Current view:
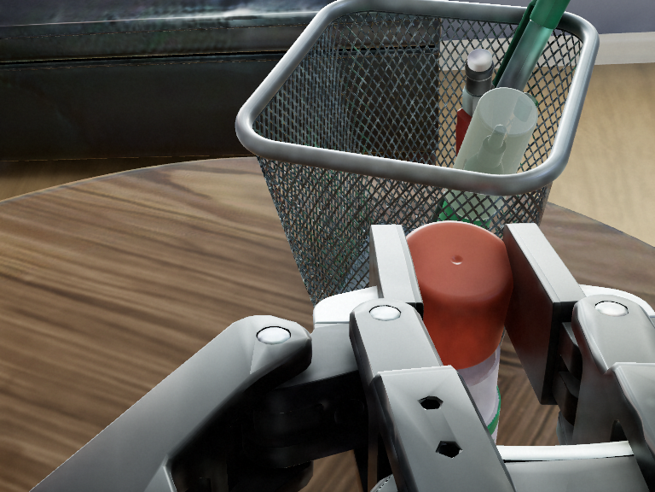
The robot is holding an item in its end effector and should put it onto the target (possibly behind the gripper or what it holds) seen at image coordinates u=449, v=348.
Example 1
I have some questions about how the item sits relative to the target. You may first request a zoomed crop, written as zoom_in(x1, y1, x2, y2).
zoom_in(340, 260, 550, 470)
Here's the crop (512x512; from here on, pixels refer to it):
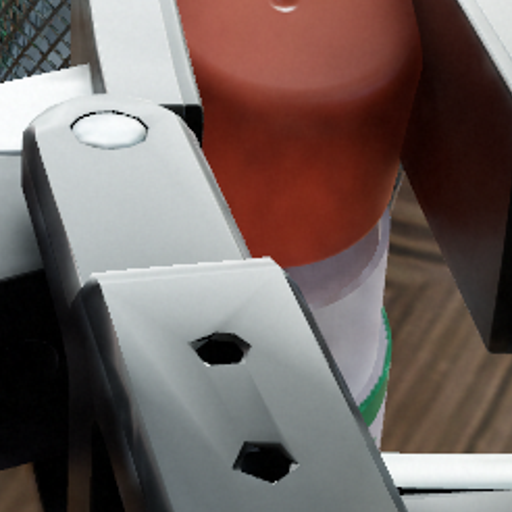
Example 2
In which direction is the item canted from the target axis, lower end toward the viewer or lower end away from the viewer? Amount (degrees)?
away, 1 degree
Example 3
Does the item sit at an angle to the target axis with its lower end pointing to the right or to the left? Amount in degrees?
left, 6 degrees
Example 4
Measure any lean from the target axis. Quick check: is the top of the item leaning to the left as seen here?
No.
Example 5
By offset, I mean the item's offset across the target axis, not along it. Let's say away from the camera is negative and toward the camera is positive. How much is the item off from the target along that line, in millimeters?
-3 mm
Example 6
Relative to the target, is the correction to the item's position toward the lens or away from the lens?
Toward the lens
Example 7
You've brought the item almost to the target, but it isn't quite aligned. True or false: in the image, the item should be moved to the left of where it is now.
False
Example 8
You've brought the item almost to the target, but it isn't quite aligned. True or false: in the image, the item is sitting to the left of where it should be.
True
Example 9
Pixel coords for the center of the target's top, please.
(266, 215)
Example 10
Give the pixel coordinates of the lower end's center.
(254, 156)
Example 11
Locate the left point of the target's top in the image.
(143, 208)
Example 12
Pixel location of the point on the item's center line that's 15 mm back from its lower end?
(274, 50)
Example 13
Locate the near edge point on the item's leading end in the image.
(249, 269)
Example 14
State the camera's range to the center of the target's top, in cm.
18.4 cm
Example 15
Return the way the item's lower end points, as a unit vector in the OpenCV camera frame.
[-0.01, 0.70, 0.71]
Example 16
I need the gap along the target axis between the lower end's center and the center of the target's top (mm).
5 mm
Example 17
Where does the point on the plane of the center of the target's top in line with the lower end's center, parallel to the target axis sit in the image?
(253, 190)
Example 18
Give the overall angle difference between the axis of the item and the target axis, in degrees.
6 degrees
